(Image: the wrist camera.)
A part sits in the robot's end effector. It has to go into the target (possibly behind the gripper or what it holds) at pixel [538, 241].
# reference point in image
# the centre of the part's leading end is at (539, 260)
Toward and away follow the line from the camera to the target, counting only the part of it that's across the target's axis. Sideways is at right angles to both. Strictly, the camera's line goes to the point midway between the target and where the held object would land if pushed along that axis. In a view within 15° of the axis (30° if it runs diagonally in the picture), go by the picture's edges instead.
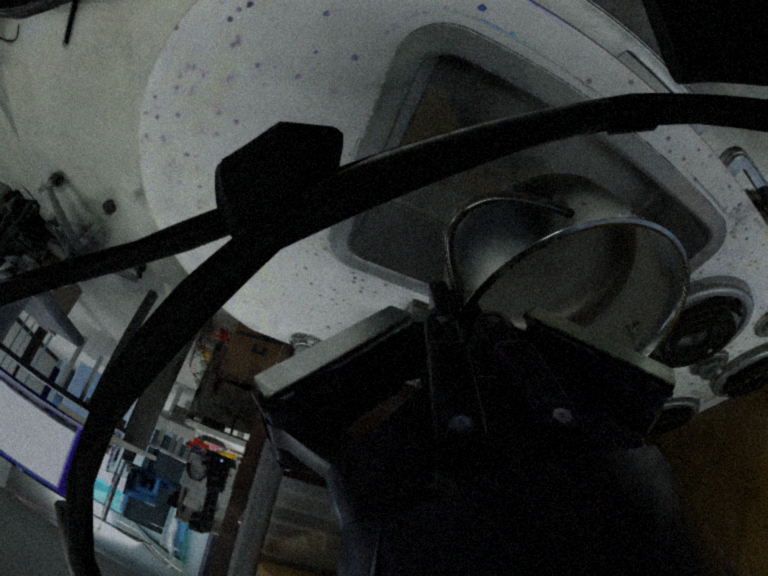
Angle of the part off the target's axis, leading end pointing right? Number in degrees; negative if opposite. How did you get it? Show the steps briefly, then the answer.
Leading end at (539, 260)
30 mm back along its center line: (557, 294)
If it were straight, that would be at (544, 301)
The difference has a component of 13.9 px right
At about 1.83 px/mm, that's 13.9 / 1.83 = 7.6 mm
Its tail end leans asin(7.6 / 30) = 15° that way, so its leading end points left
Answer: -15
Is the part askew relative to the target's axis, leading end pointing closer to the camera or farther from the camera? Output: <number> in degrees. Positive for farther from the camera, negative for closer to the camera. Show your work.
Leading end at (539, 260)
30 mm back along its center line: (557, 294)
If it were straight, that would be at (544, 301)
The difference has a component of 3.1 px closer to the camera
At about 1.16 px/mm, that's 3.1 / 1.16 = 2.7 mm
Its tail end leans asin(2.7 / 30) = 5° that way, so its leading end points farther from the camera
Answer: 5
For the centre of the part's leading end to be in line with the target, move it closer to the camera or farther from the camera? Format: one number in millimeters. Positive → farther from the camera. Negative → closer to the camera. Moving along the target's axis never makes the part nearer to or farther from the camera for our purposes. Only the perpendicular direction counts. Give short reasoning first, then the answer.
Leading end at (539, 260), target at (538, 241)
Gap along the axis ≈ 24.4 mm
Pushed straight in, it lands at (534, 232)
Its miss has a component of 9.2 px closer to the camera
Scale that way ≈ 1.15 px/mm
Offset = 9.2 / 1.15 = 8.0 mm
Answer: 8.0
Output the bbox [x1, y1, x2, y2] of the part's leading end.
[454, 179, 613, 322]
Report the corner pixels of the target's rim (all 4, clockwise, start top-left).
(429, 43), (715, 238), (578, 344), (342, 252)
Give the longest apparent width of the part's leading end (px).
171
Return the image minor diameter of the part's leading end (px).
131
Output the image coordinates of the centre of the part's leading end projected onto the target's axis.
(543, 269)
